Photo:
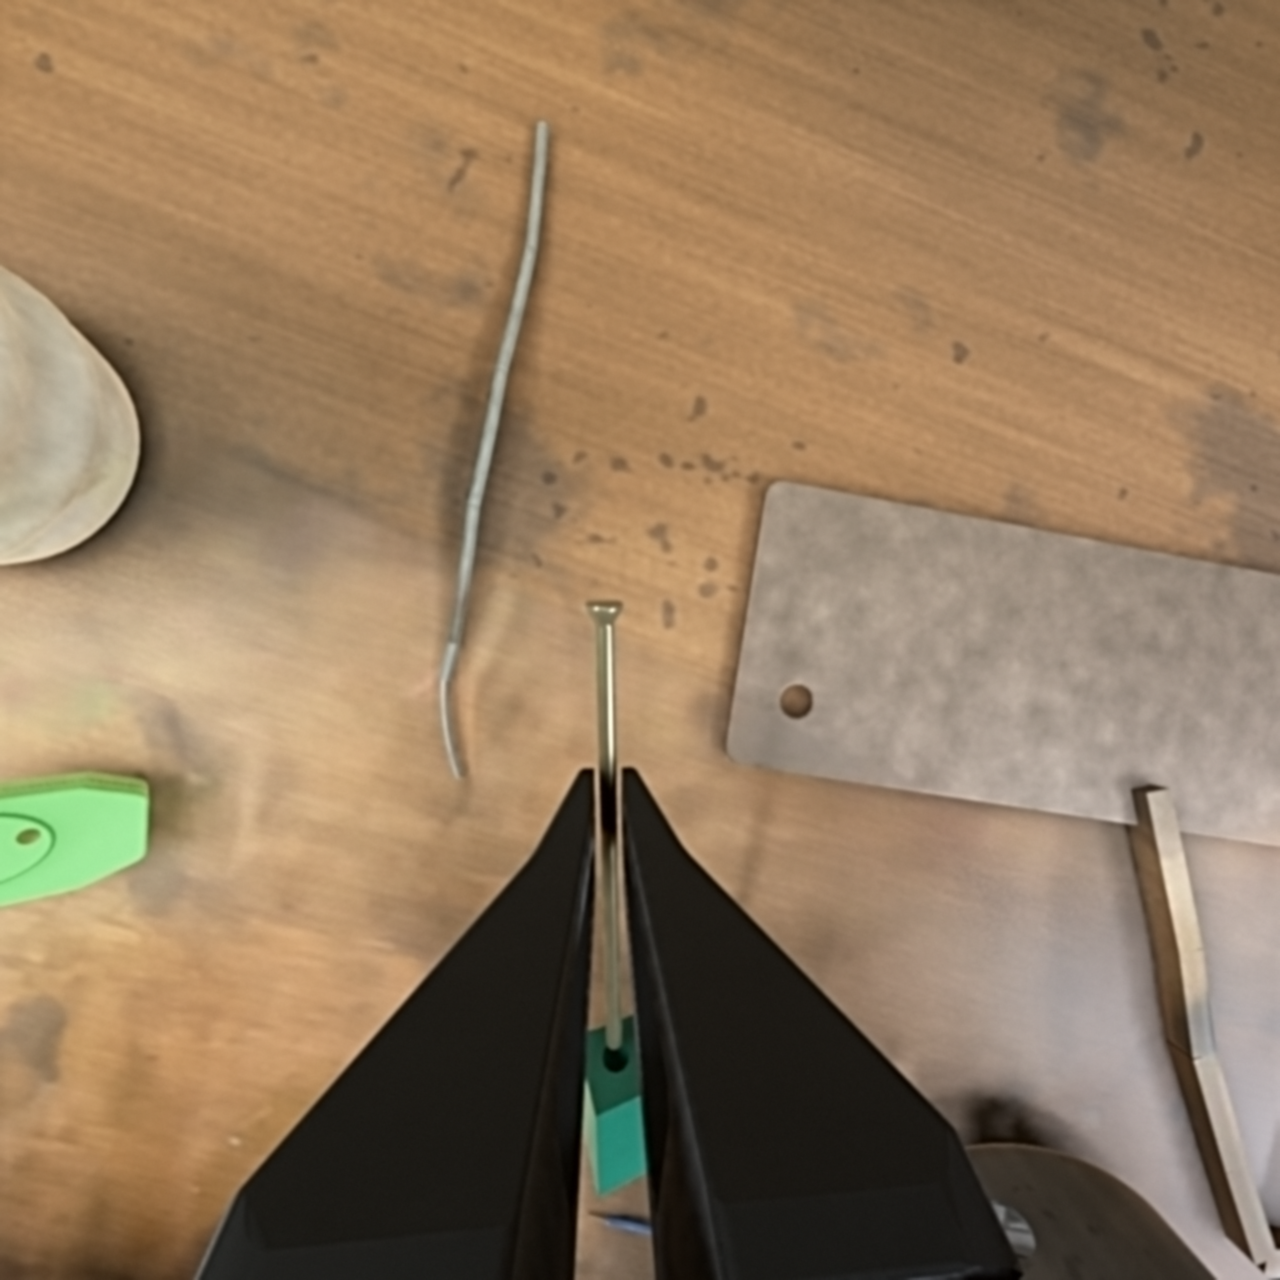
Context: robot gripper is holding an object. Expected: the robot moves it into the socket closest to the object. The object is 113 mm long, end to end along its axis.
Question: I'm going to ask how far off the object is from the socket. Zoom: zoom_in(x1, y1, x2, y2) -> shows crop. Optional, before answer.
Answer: zoom_in(530, 980, 720, 1170)
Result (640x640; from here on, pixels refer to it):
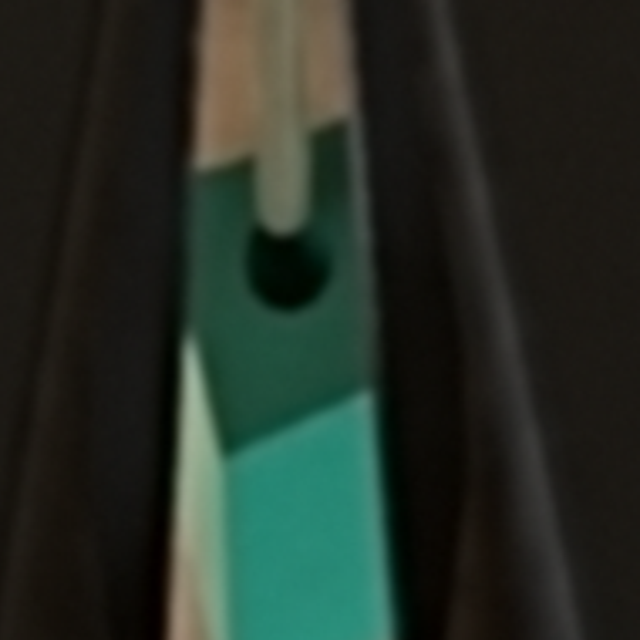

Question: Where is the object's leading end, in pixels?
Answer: (283, 210)

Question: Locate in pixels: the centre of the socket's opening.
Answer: (289, 257)

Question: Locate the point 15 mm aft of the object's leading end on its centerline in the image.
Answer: (279, 52)

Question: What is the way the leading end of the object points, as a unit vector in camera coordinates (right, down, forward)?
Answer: [0.01, 0.97, 0.23]

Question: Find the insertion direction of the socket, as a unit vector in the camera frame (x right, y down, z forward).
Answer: [0.00, 0.96, 0.28]

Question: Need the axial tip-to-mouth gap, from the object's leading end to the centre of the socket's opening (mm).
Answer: 2.5 mm

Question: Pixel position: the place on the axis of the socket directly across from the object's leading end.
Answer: (288, 233)

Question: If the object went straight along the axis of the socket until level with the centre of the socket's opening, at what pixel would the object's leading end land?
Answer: (284, 233)

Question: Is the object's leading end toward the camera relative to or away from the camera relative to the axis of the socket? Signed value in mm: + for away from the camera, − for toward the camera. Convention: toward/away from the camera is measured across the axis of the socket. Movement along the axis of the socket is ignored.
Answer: 1.7

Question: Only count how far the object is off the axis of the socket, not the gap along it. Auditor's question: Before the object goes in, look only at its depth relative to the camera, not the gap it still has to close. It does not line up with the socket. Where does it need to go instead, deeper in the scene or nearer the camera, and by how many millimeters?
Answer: Nearer the camera, 1.7 mm

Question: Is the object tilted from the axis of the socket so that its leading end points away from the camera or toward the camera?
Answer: toward
